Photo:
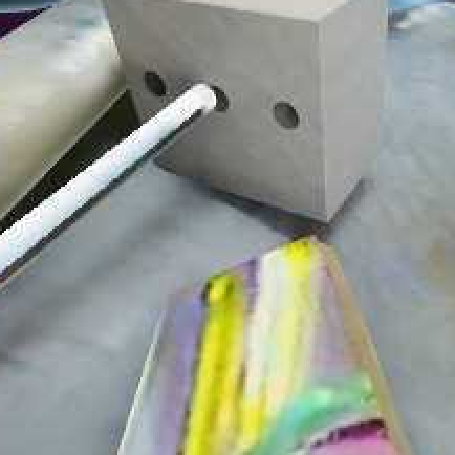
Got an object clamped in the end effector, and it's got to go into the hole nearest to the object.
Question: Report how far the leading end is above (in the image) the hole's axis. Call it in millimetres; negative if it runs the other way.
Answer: +2.4

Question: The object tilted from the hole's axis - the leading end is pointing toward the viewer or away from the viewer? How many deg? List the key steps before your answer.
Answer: If it were straight, the object would be seen about 49° from end-on
It's seen about 51° from end-on
Its back end leans 51 - 49 = 2° away from the viewer, so its leading end points toward the viewer
Final answer: toward, 2°

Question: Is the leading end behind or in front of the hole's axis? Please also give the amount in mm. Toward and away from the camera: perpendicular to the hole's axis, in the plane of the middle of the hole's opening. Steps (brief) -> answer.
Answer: Leading end at x=206, y=95, hole at x=216, y=99
Gap along the axis ≈ 1.0 mm
Pushed straight in, it lands at x=208, y=93
Its miss has a component of 3.1 px away from the viewer
Scale that way ≈ 2.26 px/mm
Offset = 3.1 / 2.26 = 1.4 mm
Final answer: behind, 1.4 mm

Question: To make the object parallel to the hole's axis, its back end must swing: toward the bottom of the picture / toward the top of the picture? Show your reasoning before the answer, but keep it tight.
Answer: Leading end at x=206, y=95
50 mm back along its center line: x=71, y=204
If it were straight, that would be at x=63, y=190
The difference has a component of 16.2 px toward the bottom of the picture
At about 4.8 px/mm, that's 16.2 / 4.8 = 3.4 mm
Its back end leans asin(3.4 / 50) = 4° that way, so its leading end points toward the top of the picture
Final answer: up
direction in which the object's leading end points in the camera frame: [0.43, -0.65, 0.63]
